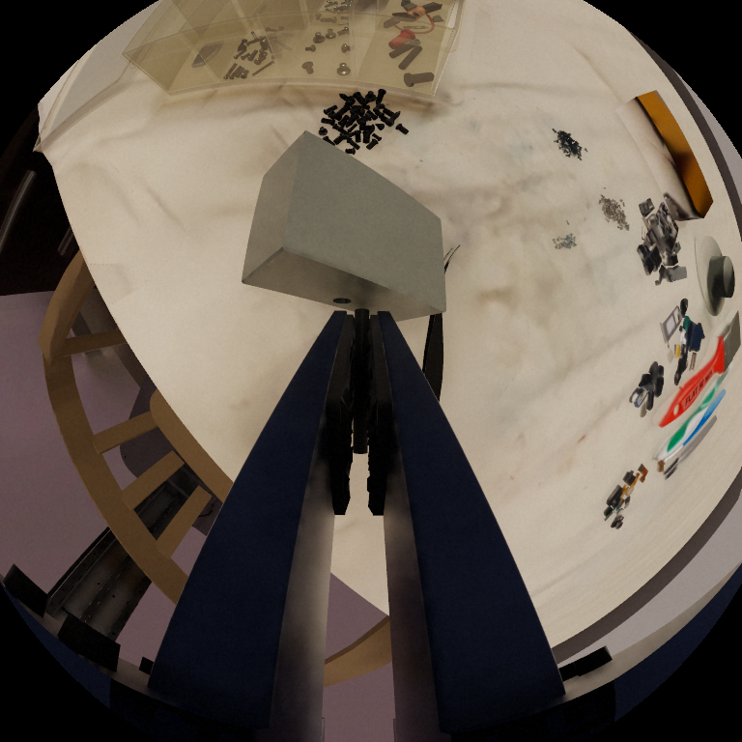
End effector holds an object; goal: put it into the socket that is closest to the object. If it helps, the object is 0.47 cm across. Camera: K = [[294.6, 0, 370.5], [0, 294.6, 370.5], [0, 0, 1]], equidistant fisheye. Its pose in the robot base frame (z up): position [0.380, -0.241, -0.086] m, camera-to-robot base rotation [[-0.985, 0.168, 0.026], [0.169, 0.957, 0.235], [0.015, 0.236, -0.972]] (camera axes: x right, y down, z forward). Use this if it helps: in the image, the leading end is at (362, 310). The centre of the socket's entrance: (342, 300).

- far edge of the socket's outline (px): (342, 303)
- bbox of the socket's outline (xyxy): [332, 297, 351, 303]
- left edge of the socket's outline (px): (332, 300)
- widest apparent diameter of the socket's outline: 18 px
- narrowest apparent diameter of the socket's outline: 6 px
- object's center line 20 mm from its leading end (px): (361, 372)
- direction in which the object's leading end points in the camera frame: [0.01, -1.00, 0.08]
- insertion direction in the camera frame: [0.02, -1.00, 0.09]
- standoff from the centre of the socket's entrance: 1.7 mm
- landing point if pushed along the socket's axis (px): (362, 305)
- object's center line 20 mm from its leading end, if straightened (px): (360, 372)
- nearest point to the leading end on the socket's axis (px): (341, 306)

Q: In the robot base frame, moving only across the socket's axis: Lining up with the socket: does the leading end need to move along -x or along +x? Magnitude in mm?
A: 5.8 mm +x

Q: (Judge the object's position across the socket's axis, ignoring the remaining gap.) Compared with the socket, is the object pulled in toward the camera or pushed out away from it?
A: Pushed out

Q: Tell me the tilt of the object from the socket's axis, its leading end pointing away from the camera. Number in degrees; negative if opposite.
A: -1

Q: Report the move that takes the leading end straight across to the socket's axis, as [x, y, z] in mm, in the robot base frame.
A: [5.8, -2.6, 4.2]

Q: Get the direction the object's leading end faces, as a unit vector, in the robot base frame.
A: [-0.18, -0.93, -0.31]

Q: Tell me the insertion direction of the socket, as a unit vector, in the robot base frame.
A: [-0.19, -0.93, -0.32]
